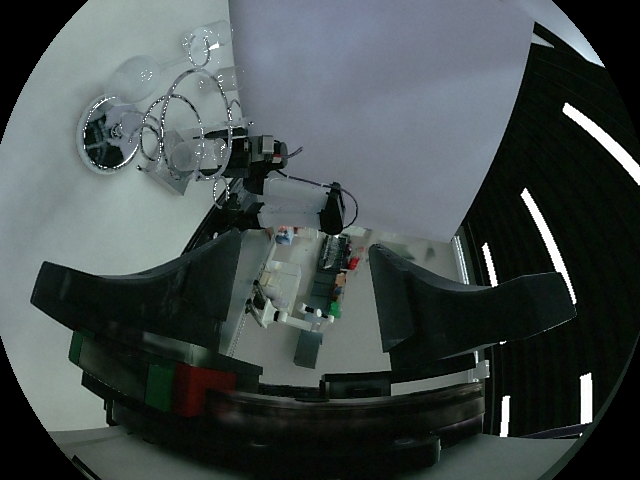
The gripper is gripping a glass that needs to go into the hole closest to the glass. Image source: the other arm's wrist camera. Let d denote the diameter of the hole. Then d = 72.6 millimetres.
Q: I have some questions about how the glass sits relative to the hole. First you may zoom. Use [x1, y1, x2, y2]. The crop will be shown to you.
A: [140, 110, 240, 210]
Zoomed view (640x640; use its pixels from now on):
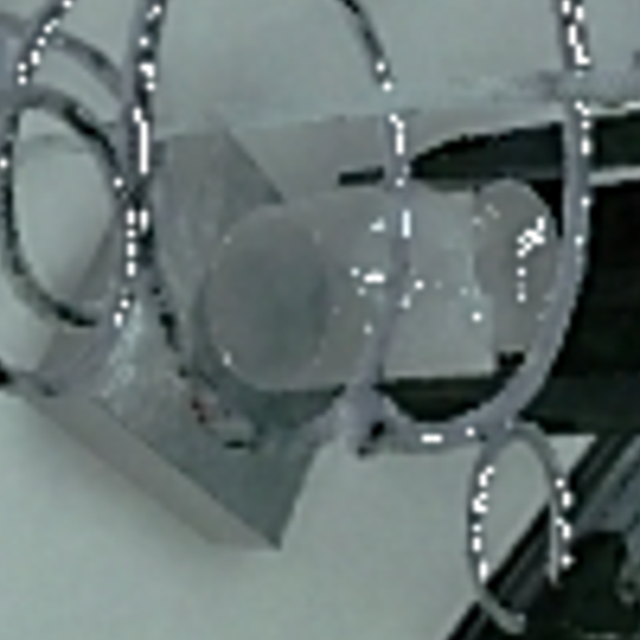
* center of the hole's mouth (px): x=249, y=347
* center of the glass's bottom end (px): x=273, y=298
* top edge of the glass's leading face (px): x=273, y=206
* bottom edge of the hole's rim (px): x=248, y=447
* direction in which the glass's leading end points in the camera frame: [-0.98, -0.09, 0.19]
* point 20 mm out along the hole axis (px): x=288, y=346

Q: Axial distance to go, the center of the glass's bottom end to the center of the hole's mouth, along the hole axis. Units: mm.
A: Hard to tell from this far: roughly 0 to 24 mm. A closer look would settle it.
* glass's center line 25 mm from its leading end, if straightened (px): x=323, y=296
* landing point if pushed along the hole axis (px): x=265, y=299

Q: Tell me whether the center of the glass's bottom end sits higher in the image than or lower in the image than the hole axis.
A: higher

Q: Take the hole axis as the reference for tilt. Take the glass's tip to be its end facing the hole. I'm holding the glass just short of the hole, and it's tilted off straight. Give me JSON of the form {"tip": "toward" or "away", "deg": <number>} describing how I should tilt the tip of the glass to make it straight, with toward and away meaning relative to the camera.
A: {"tip": "toward", "deg": 2.8}

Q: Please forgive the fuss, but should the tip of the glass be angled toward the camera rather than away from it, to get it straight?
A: Yes

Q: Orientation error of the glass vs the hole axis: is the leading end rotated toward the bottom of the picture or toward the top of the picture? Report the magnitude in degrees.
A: 4.4 degrees down

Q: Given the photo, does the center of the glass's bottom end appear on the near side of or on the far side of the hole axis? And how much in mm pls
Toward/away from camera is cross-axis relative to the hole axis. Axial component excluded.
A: Can't tell exactly from this view: probably between 3.0 mm to the near side and 12.0 mm to the far side. I'd look again from closer, or from another side.
